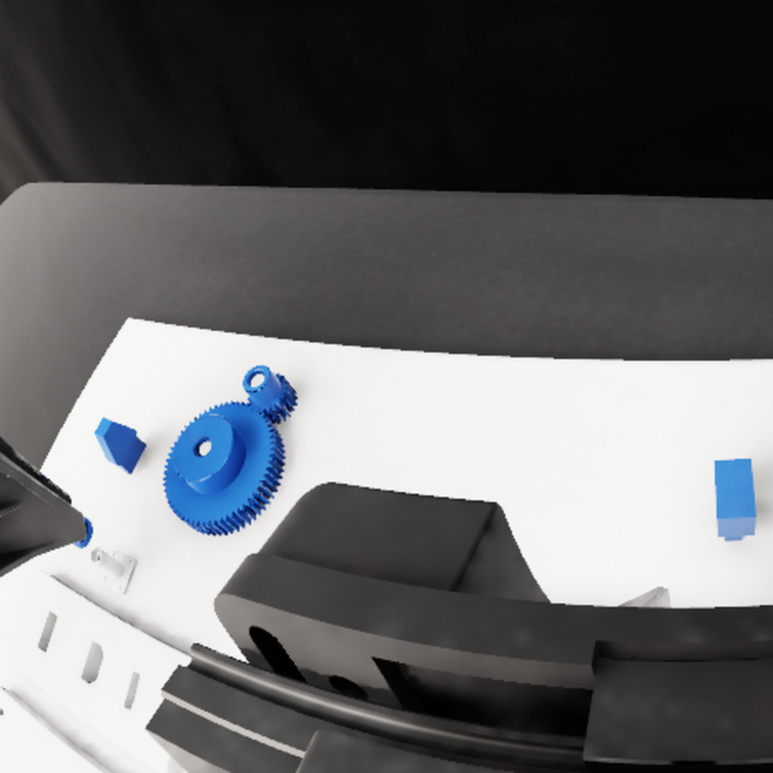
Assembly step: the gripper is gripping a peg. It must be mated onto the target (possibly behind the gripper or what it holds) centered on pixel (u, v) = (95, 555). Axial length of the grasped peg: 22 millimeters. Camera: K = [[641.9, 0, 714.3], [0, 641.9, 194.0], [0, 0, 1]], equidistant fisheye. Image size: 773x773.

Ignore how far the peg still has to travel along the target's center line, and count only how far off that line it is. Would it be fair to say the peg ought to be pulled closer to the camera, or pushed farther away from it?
pulled
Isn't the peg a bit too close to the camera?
No
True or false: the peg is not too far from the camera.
False
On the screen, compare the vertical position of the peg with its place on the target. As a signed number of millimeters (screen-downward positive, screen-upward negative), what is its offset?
-5.2 mm
